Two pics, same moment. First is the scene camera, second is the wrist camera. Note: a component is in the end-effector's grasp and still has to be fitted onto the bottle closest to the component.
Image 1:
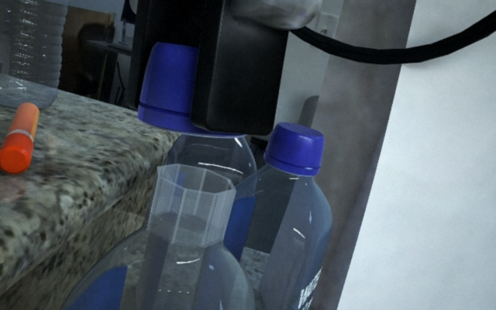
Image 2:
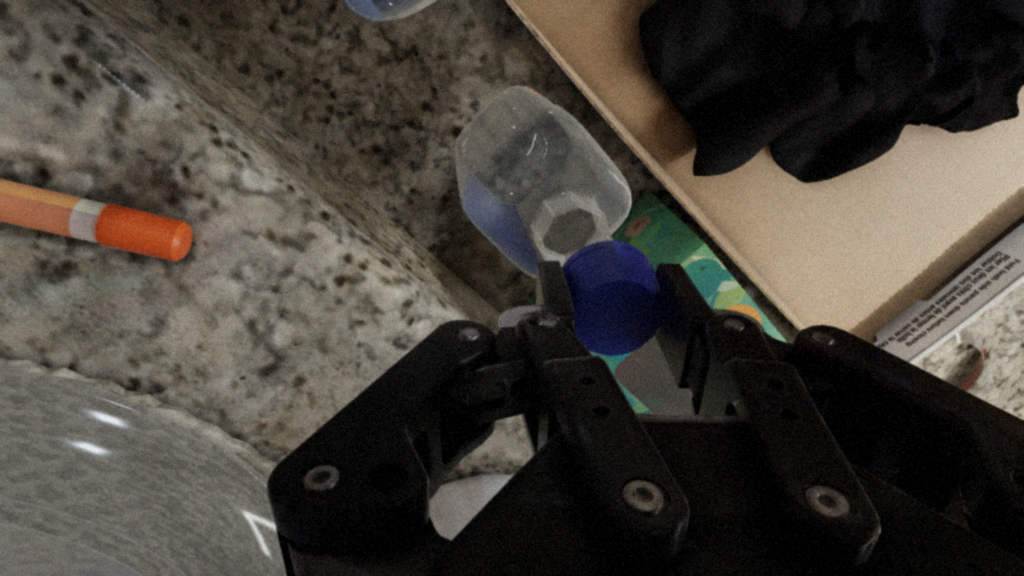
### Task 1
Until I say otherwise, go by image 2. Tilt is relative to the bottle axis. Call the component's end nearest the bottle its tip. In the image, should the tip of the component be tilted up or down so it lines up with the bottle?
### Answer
down
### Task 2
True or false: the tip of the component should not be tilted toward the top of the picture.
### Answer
True
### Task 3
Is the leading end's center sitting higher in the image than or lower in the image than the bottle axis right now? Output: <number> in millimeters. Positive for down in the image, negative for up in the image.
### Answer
9.1
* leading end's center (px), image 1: [194, 127]
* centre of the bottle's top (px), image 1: [196, 178]
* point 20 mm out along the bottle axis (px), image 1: [211, 116]
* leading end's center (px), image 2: [604, 285]
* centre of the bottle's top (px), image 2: [575, 240]
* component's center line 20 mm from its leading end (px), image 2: [616, 316]
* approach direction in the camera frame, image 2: [-0.13, -0.41, 0.90]
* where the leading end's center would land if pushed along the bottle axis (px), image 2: [590, 264]
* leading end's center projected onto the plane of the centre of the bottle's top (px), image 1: [180, 185]
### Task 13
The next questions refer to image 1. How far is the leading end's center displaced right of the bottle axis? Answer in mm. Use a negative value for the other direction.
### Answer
-4.0
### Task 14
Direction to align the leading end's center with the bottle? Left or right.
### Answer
right
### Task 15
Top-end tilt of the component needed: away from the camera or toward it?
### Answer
The top end needs tilting 3° toward the camera.
